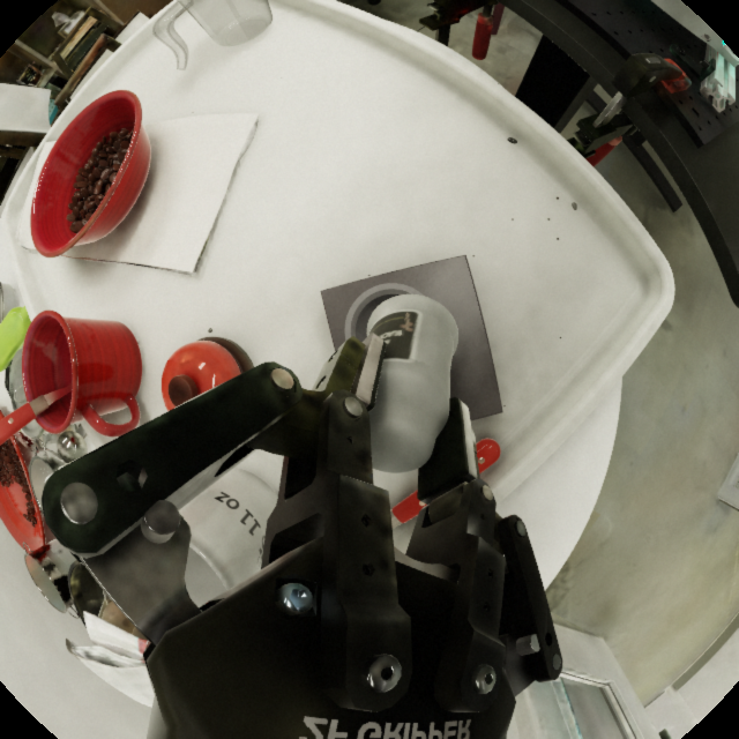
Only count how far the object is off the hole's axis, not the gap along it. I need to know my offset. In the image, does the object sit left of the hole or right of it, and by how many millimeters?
Right of it, 10.6 mm
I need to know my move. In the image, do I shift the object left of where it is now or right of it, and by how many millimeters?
Left of it, 10.6 mm
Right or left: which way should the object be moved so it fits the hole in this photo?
left
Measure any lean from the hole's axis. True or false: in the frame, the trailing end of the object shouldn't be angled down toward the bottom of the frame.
True
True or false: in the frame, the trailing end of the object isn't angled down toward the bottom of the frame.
False
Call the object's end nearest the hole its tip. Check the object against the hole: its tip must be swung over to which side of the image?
Left
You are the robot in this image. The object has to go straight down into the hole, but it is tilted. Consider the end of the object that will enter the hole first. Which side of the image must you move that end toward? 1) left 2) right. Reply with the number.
1
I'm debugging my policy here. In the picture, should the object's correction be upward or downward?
Upward
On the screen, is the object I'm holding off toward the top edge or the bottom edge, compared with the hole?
bottom
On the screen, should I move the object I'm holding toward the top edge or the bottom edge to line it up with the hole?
top
